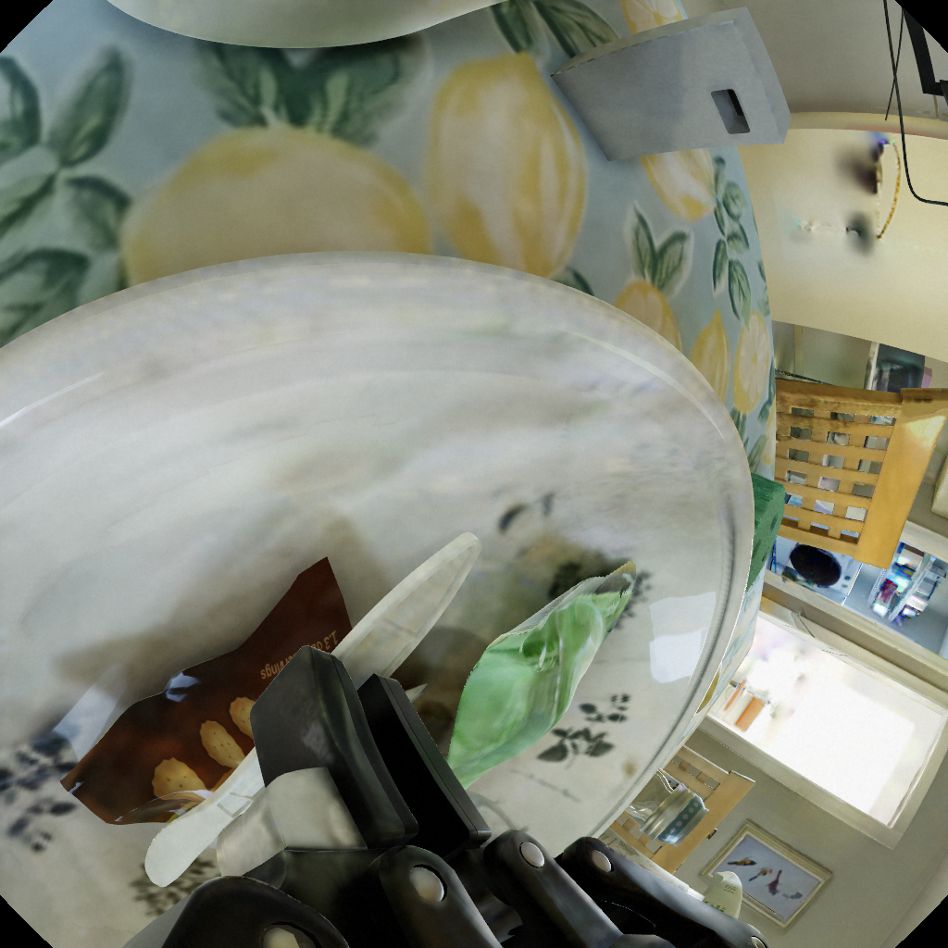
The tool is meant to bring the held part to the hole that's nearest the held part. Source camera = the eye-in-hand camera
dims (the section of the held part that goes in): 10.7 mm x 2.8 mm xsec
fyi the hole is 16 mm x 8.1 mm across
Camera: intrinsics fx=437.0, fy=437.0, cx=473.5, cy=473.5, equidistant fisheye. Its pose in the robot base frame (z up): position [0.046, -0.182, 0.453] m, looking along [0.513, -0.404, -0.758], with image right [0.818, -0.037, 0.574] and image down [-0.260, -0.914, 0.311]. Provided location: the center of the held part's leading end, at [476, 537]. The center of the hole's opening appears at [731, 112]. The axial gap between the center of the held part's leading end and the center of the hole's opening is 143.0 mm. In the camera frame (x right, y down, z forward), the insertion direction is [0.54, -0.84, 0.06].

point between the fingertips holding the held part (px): [331, 691]
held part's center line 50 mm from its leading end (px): [306, 723]
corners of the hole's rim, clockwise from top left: [709, 91], [733, 88], [751, 132], [728, 134]
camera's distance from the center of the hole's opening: 15.8 cm
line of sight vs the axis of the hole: 28°
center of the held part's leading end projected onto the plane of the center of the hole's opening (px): [731, 111]
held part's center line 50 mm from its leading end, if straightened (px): [336, 746]
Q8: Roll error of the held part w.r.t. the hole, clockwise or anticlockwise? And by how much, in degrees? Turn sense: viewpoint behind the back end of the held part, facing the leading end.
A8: anticlockwise, 5°
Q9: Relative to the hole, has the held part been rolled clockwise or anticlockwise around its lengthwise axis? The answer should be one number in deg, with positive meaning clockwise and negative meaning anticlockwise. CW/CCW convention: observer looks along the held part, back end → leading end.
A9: -5
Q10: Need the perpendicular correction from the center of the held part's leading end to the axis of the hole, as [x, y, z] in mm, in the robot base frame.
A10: [0.1, -0.1, -0.2]
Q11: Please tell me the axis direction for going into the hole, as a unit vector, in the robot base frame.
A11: [0.69, 0.72, 0.00]
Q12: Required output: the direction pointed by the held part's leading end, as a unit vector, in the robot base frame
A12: [0.76, 0.64, 0.10]
